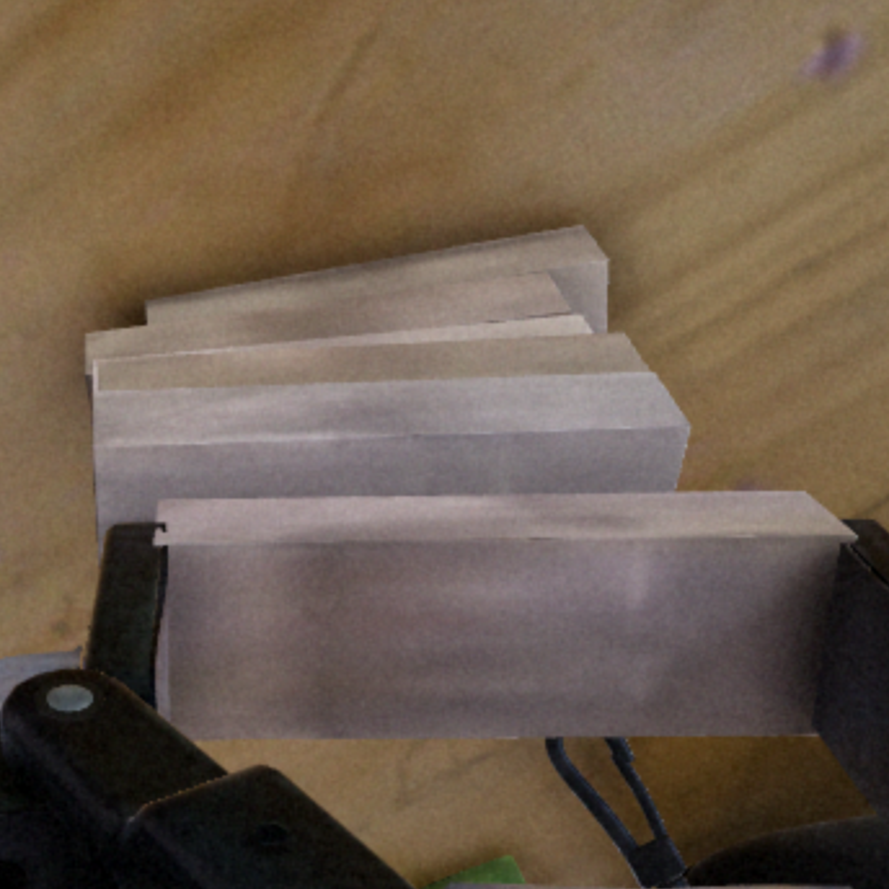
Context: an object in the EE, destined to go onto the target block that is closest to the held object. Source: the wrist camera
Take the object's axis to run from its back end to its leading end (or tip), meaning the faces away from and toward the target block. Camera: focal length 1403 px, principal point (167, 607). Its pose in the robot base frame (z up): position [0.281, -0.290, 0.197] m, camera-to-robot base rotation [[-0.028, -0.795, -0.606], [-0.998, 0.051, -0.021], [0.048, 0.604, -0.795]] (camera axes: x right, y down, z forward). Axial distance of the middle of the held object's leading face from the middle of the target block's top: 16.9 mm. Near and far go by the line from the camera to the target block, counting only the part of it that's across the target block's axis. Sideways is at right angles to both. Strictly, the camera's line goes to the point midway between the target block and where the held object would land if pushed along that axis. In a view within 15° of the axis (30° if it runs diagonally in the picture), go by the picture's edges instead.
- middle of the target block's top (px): (386, 518)
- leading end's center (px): (471, 590)
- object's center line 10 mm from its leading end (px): (487, 625)
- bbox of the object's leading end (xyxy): [156, 489, 805, 685]
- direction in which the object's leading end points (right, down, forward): [0.02, -0.40, 0.92]
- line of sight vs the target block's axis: 35°
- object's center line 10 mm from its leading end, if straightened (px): (491, 642)
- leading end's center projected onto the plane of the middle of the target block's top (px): (443, 513)
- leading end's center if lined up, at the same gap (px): (410, 595)

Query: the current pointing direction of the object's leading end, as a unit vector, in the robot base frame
[-0.24, -0.06, -0.97]

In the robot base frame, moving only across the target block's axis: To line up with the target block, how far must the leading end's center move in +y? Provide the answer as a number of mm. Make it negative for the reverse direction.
7

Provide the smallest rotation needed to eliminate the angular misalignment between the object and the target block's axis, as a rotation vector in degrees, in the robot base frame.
[4, -14, 0]

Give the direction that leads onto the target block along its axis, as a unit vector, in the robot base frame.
[0.00, 0.00, -1.00]

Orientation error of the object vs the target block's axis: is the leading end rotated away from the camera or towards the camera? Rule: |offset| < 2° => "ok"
away

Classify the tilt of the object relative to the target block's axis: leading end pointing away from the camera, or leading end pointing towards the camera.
away
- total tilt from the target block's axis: 14°
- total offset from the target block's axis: 7 mm
